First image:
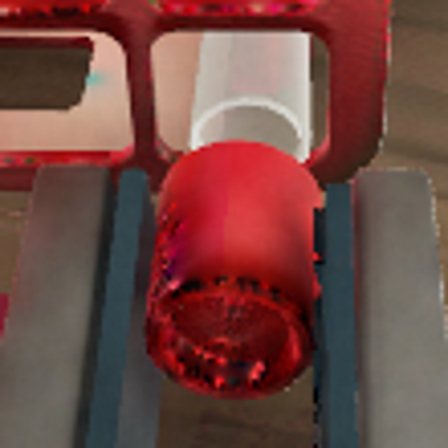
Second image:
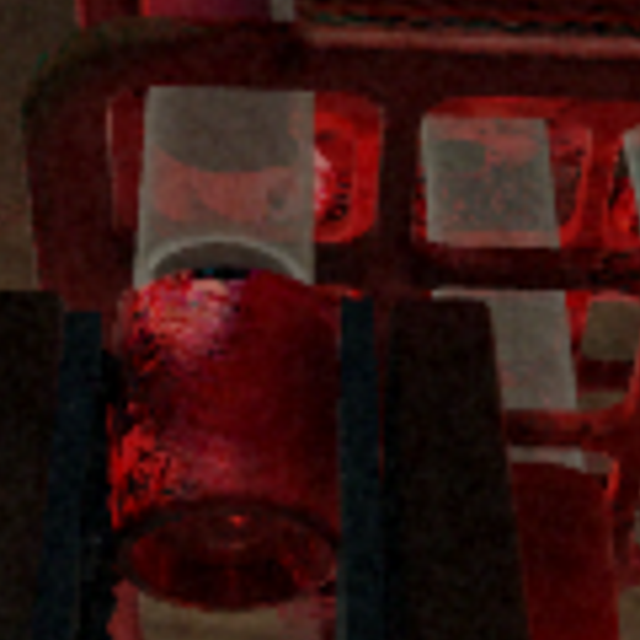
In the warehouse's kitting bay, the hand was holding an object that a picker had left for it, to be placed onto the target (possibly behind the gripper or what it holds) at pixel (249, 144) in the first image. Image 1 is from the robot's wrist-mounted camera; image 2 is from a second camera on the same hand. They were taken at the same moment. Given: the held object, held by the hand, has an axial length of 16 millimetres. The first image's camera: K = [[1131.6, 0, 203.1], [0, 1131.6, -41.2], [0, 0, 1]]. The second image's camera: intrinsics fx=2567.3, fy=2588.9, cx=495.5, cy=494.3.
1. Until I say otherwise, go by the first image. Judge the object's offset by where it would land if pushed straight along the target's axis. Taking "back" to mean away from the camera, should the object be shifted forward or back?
forward
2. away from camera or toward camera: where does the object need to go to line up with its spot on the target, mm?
toward camera, 2.2 mm
